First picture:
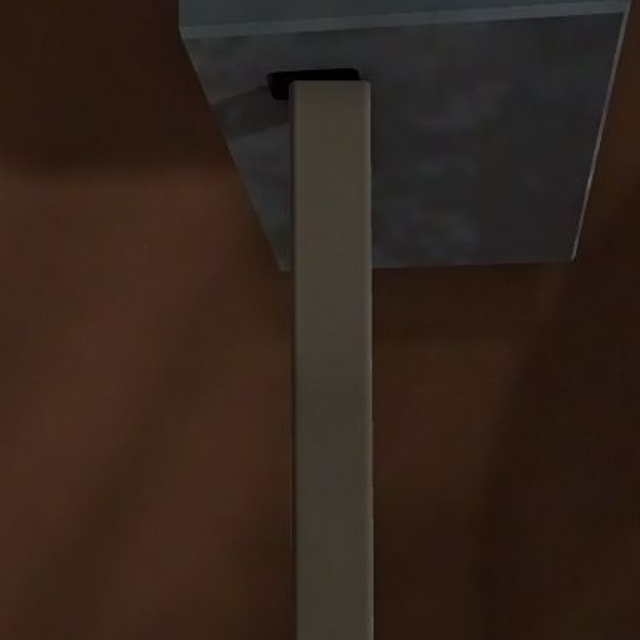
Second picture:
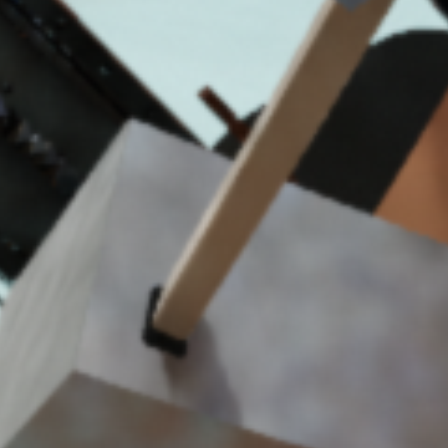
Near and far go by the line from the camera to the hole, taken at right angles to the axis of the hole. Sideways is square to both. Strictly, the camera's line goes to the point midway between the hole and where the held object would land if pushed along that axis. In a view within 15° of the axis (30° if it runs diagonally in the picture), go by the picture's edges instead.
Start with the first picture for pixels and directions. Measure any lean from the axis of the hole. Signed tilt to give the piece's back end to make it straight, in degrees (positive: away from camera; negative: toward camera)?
+7°
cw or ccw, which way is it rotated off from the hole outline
cw
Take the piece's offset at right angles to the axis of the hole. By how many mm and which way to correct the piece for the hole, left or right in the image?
0.9 mm left
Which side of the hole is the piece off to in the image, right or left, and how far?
Right, 0.9 mm
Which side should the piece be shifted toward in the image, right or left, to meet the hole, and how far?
Left, 0.9 mm
